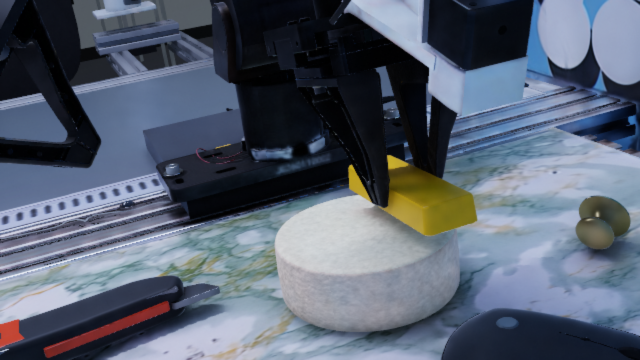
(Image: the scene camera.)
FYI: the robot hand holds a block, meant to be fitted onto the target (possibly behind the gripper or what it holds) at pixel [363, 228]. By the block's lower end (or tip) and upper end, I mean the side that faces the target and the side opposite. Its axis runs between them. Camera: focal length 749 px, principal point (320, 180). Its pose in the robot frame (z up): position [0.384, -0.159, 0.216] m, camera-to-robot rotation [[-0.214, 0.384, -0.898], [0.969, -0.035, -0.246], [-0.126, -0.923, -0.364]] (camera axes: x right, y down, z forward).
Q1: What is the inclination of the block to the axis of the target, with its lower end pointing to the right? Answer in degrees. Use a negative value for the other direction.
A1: 1
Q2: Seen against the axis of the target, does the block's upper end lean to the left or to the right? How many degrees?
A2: 1° left
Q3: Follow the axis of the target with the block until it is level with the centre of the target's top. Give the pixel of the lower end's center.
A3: (410, 228)
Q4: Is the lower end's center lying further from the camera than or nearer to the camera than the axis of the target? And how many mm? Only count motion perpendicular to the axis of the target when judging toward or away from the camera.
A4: 6.2 mm nearer
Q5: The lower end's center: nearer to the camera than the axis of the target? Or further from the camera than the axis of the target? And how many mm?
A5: 6.2 mm nearer
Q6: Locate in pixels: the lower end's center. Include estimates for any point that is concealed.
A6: (408, 204)
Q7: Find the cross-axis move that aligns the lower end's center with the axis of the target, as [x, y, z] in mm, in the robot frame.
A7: [-1.6, -26.0, 0.0]
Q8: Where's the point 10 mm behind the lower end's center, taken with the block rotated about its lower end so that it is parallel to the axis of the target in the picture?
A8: (406, 187)
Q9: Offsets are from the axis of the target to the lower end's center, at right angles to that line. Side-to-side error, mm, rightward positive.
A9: 25.3 mm
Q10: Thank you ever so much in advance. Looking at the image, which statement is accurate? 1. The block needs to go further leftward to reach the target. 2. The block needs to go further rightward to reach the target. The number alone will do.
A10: 1
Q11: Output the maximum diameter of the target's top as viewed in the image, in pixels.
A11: 181
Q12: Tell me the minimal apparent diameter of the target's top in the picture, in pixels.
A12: 78
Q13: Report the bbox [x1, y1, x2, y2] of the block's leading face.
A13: [347, 176, 480, 238]
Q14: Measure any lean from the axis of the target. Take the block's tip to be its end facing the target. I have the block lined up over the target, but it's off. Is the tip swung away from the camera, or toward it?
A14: Toward the camera.
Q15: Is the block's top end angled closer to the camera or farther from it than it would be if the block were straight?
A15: It's angled farther from the camera.
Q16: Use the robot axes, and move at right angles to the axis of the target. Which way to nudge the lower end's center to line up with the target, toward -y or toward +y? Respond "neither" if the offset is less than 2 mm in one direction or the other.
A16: -y
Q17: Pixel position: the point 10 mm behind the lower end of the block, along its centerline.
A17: (406, 186)
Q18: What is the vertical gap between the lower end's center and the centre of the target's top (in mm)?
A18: 14.6
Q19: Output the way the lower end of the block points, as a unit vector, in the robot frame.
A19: [0.05, 0.03, -1.00]
